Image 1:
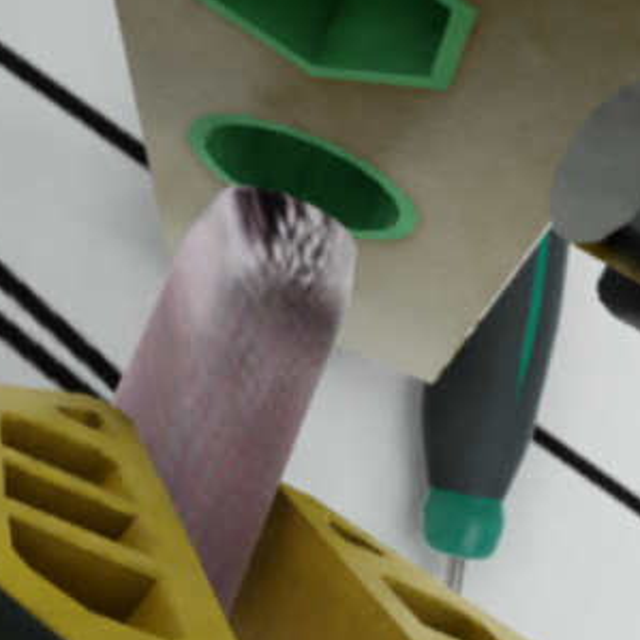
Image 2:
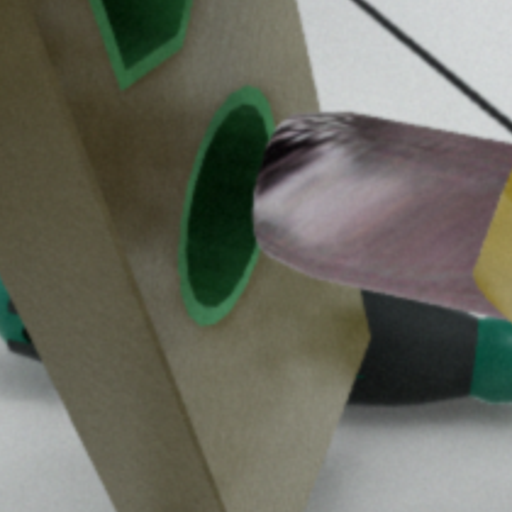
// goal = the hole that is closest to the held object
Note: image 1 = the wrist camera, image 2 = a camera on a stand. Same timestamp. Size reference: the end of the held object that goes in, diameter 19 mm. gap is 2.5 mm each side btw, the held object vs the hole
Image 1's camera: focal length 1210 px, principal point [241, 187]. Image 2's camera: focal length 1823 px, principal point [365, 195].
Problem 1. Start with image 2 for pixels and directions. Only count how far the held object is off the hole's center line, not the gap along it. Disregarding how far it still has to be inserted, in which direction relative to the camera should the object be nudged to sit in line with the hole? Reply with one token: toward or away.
away
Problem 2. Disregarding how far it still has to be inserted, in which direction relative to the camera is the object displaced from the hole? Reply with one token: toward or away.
toward
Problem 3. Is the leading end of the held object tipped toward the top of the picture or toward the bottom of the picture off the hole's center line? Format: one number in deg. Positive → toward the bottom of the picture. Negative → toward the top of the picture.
-0.2
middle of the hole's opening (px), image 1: [300, 180]
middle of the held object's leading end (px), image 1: [292, 208]
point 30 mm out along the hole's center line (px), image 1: [194, 422]
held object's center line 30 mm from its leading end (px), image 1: [184, 468]
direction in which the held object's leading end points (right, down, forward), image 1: [0.38, -0.88, 0.29]
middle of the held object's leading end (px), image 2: [267, 181]
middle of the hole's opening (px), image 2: [230, 206]
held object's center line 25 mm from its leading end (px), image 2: [480, 225]
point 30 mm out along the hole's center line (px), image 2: [477, 257]
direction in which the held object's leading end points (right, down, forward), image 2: [-0.95, -0.19, 0.25]
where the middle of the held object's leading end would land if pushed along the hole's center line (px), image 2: [225, 173]
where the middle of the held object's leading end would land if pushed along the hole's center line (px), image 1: [310, 167]
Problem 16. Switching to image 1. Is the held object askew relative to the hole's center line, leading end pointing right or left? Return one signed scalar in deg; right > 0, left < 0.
-1.0
